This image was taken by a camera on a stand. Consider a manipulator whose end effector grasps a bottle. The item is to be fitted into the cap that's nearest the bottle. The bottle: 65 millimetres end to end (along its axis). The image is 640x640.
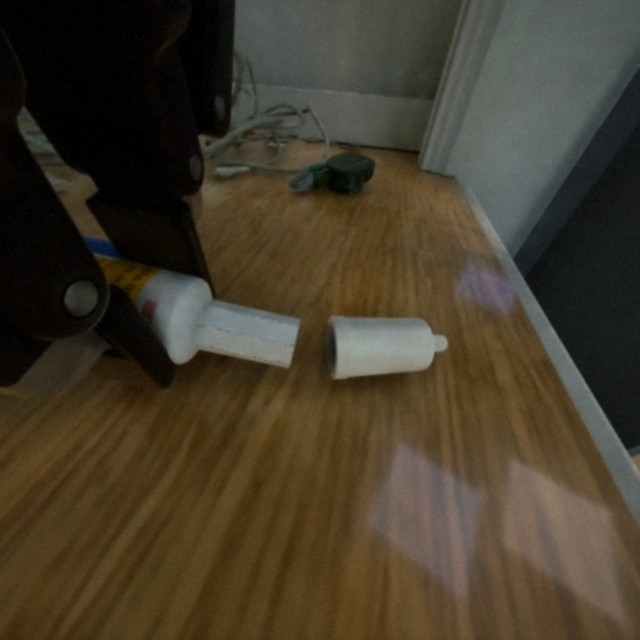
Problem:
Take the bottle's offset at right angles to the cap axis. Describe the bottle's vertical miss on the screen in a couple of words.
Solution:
Too far up
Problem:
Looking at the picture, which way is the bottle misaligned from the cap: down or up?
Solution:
Up
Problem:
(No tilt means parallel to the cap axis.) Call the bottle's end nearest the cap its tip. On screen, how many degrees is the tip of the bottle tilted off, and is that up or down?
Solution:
14°, down
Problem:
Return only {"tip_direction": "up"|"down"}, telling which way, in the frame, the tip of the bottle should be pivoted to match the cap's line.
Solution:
{"tip_direction": "up"}
